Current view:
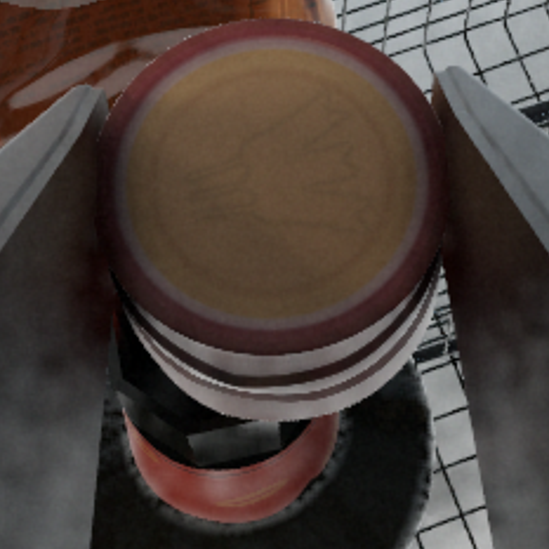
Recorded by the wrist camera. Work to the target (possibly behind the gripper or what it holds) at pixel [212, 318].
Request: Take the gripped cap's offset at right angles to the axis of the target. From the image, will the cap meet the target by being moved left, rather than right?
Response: Yes
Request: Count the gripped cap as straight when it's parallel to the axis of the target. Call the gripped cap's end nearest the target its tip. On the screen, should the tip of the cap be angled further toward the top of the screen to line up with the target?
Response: Yes
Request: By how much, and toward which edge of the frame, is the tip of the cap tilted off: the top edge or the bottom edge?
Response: 2° toward the bottom edge
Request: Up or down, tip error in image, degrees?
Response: Down 2°
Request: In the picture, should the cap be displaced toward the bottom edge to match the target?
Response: No
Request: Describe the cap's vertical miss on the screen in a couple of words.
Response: Too far down
